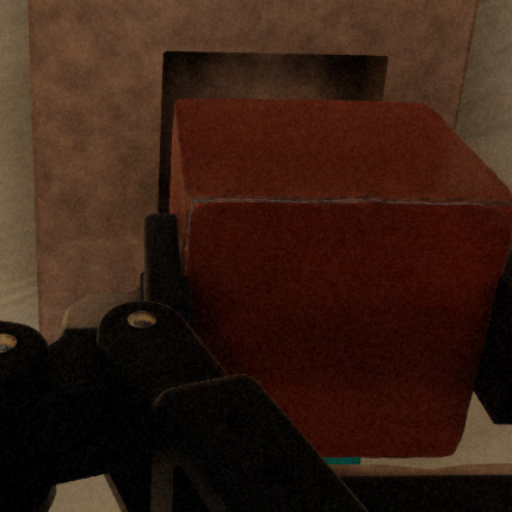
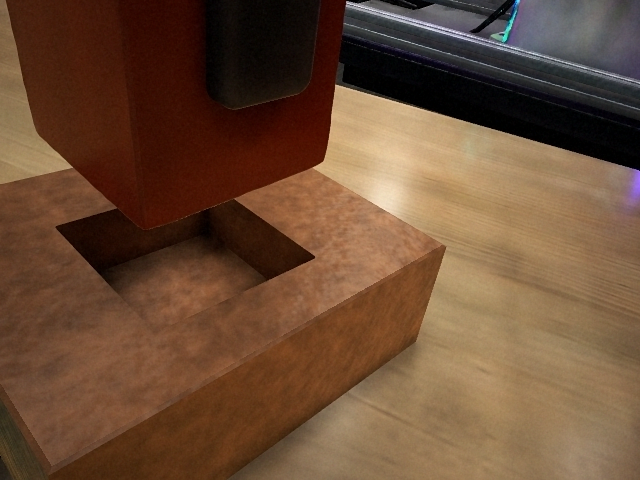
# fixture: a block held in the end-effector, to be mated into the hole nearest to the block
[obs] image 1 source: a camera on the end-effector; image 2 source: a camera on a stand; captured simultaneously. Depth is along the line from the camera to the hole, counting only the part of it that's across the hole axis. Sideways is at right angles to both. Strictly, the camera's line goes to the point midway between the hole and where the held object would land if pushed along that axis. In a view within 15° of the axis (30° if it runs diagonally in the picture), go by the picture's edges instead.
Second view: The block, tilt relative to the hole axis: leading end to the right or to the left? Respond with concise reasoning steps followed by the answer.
Leading end at (182, 149)
30 mm back along its center line: (175, 22)
If it were straight, that would be at (181, 21)
The difference has a component of 5.9 px to the left
At about 4.88 px/mm, that's 5.9 / 4.88 = 1.2 mm
Its back end leans asin(1.2 / 30) = 2° that way, so its leading end points to the right
Answer: right

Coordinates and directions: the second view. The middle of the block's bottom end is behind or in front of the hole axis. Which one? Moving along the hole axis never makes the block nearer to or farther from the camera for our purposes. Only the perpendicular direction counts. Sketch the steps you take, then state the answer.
The second view: leading end at (182, 149), hole at (187, 242)
The first view: leading end at (287, 213), hole at (266, 160)
Let g be the gap along the axis, d the offset away from the second view's camera, and s the offset to the right in the second view
s ≈ -1.3 mm
In the second view it looks 22.7 mm out along the axis: 0.82 g + 0.57 d = 22.7
In the first view it looks 12.0 mm out along the axis: 0.32 g - 0.8 d - 0.5 s = 12.0
Solving: g = 29.4 mm, d = -2.4 mm
Answer: in front

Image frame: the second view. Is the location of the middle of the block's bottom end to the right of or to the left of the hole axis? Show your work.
Leading end at (182, 149), hole at (187, 242)
Gap along the axis ≈ 29.4 mm
Pushed straight in, it lands at (182, 247)
Its miss has a component of 4.9 px to the left
Scale that way ≈ 3.73 px/mm
Offset = 4.9 / 3.73 = 1.3 mm
Answer: left

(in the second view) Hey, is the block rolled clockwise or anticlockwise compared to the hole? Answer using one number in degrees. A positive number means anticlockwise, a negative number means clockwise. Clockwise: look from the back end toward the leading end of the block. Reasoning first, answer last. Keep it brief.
Across its leading end, its midline runs from (83, 179) to (261, 125)
Matched to the hole, that would run from (83, 179) to (261, 125)
So it's rolled about 0°
Answer: 0

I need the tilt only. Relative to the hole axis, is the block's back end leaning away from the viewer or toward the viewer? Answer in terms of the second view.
toward

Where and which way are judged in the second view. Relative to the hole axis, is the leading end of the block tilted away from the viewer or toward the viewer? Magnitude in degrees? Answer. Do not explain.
3° away
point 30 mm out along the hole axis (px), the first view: (283, 203)
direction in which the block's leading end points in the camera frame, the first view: [-0.01, -0.49, 0.87]
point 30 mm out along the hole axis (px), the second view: (187, 142)
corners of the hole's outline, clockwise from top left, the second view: (54, 226), (209, 181), (316, 257), (155, 333)
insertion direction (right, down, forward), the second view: [-0.14, 0.82, 0.55]
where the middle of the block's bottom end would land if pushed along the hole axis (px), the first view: (270, 170)
